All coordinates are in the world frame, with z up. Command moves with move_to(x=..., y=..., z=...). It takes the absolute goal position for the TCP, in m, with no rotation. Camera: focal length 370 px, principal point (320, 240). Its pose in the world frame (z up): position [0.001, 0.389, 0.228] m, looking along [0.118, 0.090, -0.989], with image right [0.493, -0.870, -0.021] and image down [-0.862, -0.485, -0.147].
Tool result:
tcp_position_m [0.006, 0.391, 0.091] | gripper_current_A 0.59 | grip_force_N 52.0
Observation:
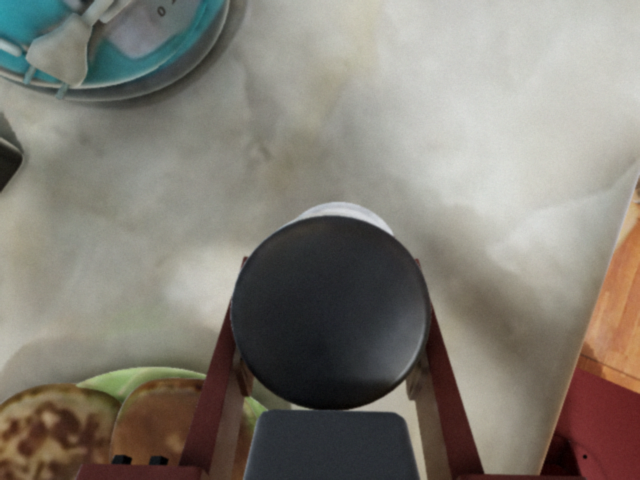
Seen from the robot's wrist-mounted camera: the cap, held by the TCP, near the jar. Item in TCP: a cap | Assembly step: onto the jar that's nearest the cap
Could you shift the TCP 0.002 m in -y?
move_to(x=0.006, y=0.389, z=0.091)
